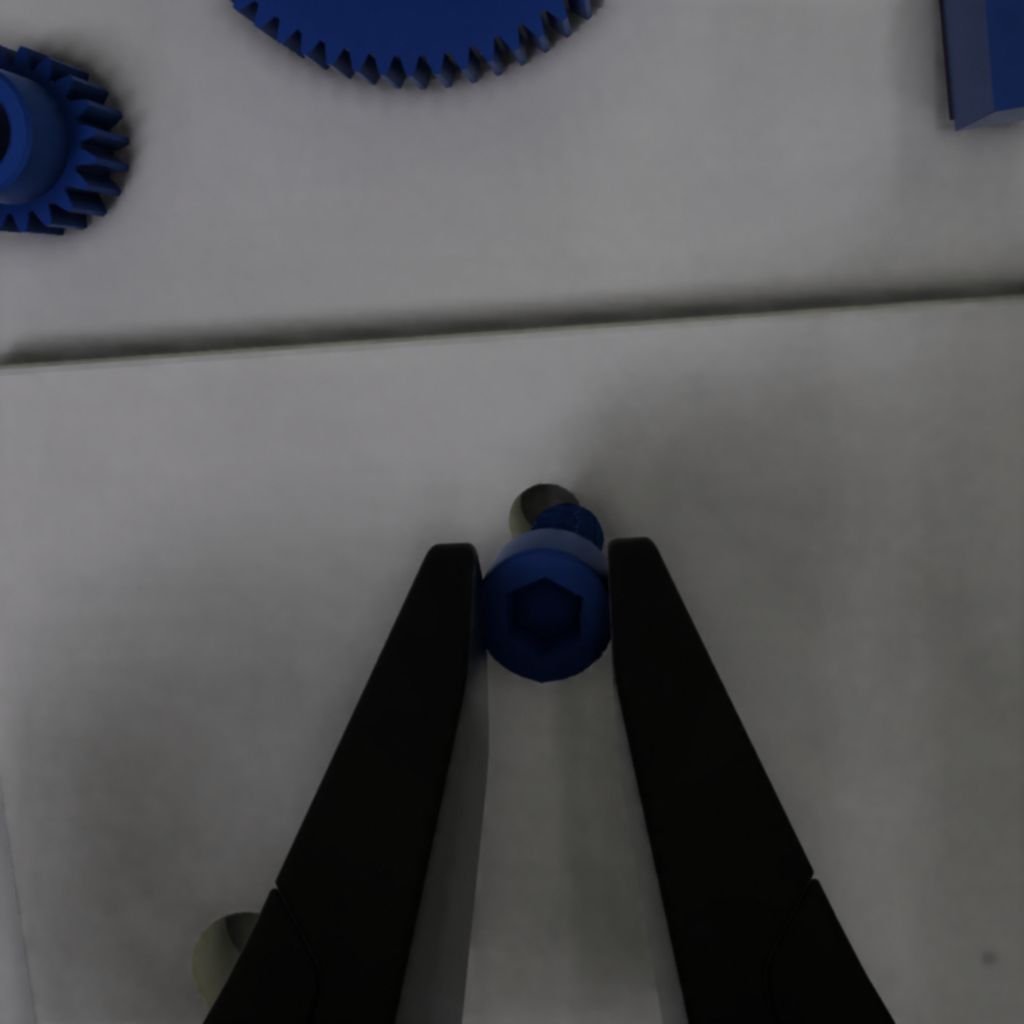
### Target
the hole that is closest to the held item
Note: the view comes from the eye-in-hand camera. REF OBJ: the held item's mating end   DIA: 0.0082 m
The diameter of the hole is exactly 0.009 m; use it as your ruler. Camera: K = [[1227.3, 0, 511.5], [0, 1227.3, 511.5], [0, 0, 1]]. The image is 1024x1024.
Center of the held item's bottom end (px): (567, 537)
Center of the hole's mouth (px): (546, 520)
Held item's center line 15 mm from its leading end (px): (555, 575)
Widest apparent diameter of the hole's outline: 74 px
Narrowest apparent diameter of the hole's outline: 72 px
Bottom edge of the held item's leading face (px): (566, 572)
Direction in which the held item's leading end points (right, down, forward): [0.12, -0.24, 0.96]
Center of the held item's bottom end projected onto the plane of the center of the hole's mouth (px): (571, 521)
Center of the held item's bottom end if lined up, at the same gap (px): (540, 536)
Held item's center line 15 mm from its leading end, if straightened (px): (558, 566)

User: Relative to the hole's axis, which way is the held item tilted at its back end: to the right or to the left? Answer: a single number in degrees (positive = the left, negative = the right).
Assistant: +1

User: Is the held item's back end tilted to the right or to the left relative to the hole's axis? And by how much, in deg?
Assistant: 1 degree left

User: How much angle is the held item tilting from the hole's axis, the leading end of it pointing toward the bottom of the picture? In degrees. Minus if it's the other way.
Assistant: -4
